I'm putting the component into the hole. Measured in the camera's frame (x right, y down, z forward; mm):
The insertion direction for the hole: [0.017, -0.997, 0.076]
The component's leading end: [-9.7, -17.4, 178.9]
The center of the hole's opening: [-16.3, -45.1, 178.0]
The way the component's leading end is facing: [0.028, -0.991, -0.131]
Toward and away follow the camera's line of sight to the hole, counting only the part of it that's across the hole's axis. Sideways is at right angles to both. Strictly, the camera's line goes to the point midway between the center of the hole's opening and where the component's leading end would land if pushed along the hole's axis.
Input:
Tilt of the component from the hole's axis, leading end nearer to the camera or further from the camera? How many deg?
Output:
12° nearer

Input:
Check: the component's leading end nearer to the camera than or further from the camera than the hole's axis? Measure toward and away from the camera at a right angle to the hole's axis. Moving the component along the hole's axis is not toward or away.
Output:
further

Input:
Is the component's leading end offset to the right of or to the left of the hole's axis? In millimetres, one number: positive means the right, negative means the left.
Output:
7
